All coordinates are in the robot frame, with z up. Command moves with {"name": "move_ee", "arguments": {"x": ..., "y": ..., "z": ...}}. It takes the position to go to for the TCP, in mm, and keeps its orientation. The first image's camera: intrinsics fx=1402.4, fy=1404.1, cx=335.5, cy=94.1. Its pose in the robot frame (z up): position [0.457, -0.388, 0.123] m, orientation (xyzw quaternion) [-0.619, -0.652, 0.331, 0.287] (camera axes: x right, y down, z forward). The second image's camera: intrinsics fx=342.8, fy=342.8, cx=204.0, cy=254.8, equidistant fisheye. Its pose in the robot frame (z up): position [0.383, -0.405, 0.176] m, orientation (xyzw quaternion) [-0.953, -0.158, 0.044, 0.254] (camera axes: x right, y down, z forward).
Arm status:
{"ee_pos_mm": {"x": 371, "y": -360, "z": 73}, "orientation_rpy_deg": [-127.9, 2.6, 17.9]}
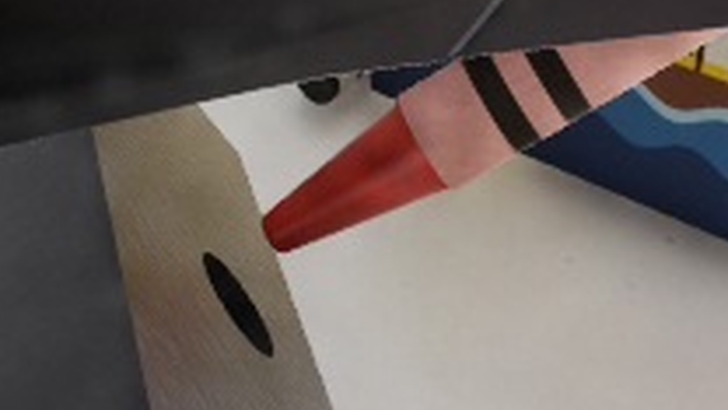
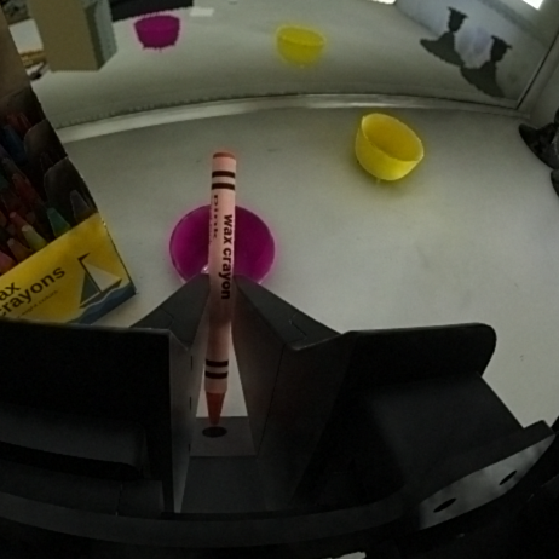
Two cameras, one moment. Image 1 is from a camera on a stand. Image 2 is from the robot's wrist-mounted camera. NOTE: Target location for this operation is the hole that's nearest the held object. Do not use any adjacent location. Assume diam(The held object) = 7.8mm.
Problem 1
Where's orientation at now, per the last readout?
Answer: [-127.9, 2.6, 17.9]

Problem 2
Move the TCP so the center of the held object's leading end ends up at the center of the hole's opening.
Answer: {"name": "move_ee", "arguments": {"x": 372, "y": -363, "z": 67}}

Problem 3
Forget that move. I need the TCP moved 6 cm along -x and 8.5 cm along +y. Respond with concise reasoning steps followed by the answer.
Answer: Now at {"x": 371, "y": -360, "z": 73}
Move by {"x": -60, "y": 85, "z": 0}
x: 371 - 60 = 311
y: -360 + 85 = -275
z: 73 + 0 = 73
Final answer: {"name": "move_ee", "arguments": {"x": 311, "y": -275, "z": 73}}
